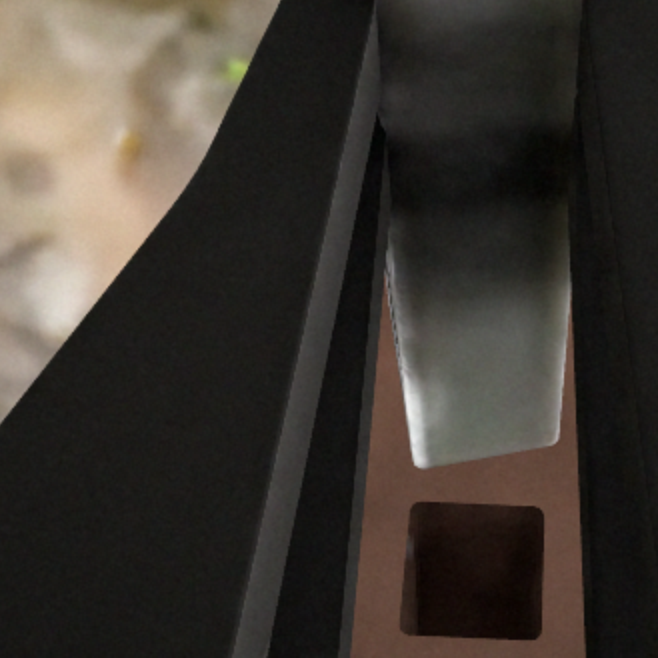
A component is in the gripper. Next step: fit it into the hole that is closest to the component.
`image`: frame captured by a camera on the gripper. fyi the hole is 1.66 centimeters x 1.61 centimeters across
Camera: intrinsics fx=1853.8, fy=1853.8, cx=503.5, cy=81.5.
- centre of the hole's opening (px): (473, 569)
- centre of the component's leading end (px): (474, 390)
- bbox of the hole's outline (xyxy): [398, 500, 545, 641]
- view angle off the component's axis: 23°
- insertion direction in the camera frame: [-0.01, 0.65, 0.76]
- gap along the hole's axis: 34.2 mm
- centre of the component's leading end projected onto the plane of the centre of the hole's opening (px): (474, 545)
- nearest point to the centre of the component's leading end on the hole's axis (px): (473, 416)
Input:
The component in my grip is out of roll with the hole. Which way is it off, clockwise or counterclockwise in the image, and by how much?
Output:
Counterclockwise, by 13°.
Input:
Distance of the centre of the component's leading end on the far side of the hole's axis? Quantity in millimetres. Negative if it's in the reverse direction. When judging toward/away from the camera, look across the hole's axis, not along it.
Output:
3.0
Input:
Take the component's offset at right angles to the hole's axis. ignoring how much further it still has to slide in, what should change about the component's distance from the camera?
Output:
make it closer
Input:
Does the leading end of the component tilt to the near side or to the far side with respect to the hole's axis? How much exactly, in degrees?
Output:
9° to the far side
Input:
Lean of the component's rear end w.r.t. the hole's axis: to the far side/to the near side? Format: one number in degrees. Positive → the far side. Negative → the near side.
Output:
-9
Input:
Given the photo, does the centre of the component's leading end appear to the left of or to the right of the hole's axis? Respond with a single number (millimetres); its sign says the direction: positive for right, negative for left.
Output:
0.1
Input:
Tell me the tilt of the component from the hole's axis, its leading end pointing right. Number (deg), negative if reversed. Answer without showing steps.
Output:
1
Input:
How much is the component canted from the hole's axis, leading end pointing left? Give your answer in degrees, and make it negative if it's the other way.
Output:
-1
